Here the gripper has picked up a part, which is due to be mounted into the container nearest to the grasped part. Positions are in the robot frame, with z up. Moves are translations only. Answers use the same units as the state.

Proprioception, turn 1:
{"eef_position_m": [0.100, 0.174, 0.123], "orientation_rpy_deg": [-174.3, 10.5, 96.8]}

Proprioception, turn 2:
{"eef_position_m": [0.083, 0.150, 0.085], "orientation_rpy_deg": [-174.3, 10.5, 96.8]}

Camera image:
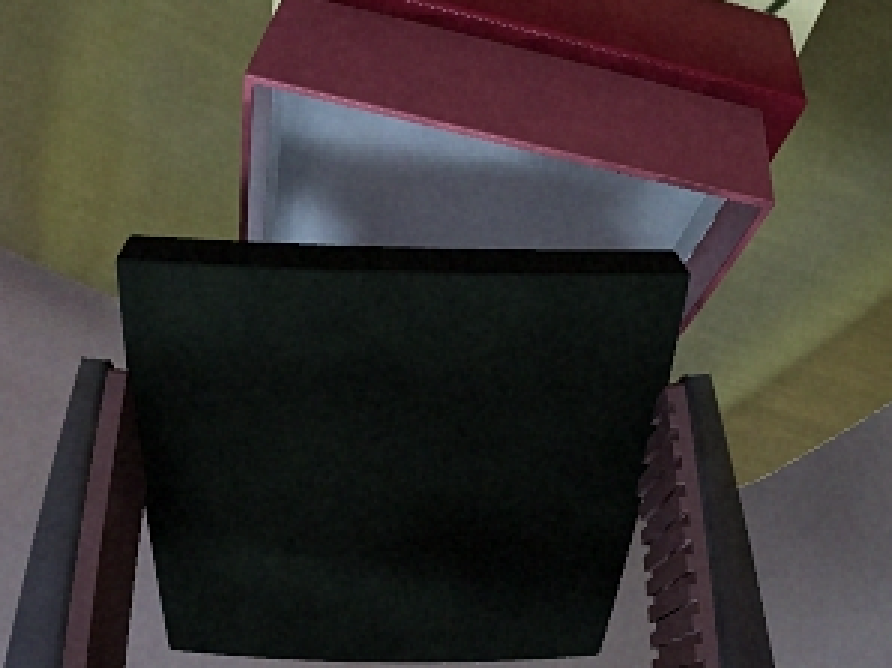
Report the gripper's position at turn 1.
[0.100, 0.174, 0.123]
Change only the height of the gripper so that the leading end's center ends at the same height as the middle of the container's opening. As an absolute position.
[0.083, 0.150, 0.050]
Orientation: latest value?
[-174.3, 10.5, 96.8]
